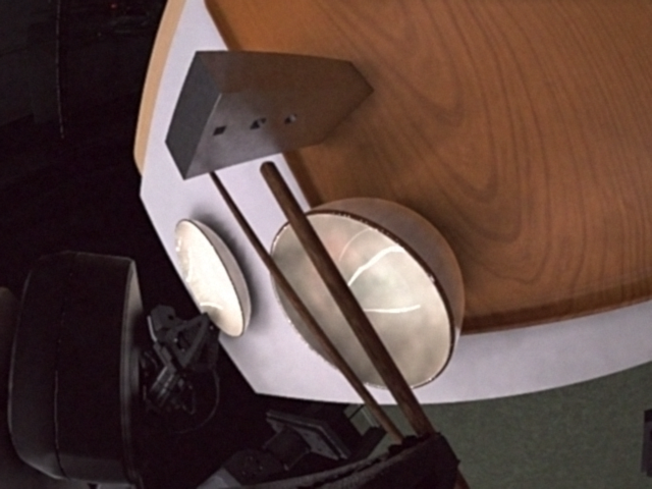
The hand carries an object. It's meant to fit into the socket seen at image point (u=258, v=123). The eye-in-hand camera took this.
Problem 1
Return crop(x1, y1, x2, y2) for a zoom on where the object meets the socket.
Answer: crop(180, 90, 310, 220)
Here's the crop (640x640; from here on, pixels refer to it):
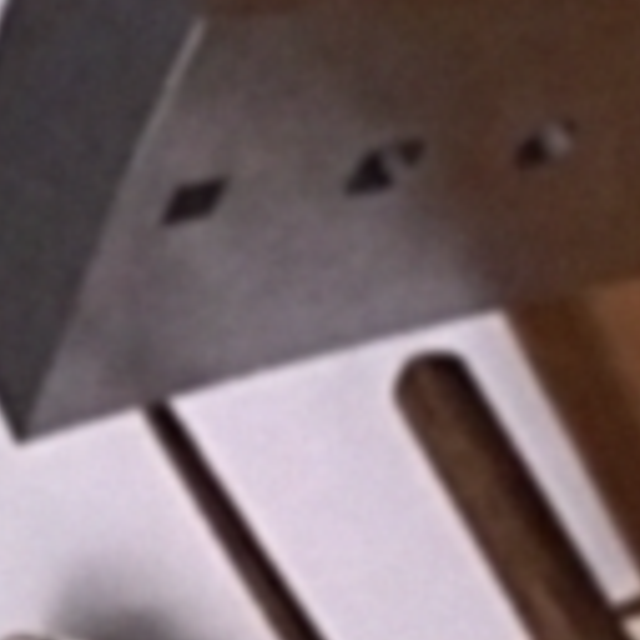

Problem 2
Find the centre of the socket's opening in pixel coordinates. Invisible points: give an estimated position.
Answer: [384, 168]

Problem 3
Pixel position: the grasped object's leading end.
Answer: [424, 372]

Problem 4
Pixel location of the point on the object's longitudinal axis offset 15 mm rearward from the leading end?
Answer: [500, 502]

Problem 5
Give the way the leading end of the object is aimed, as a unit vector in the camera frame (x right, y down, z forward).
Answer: [-0.50, -0.82, 0.29]

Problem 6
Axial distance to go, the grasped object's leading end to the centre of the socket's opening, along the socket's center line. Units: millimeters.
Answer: 21.7 mm

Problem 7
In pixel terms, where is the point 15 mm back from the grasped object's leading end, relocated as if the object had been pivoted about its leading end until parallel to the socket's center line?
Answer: [514, 515]

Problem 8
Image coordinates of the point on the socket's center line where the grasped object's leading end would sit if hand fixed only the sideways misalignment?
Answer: [501, 348]

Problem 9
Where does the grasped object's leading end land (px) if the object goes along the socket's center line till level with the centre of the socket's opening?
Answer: [306, 184]

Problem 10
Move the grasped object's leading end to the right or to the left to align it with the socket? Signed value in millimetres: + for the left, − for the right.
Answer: -6.8

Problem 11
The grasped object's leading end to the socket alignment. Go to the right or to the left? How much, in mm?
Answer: 6.8 mm right

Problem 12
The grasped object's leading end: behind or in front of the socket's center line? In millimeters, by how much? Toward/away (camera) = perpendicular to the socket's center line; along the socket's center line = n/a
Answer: 5.6 mm in front

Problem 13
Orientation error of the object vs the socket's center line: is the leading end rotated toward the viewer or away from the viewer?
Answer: Away

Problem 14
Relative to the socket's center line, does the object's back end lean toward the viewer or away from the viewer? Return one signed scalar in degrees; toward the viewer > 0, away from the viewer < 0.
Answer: 16
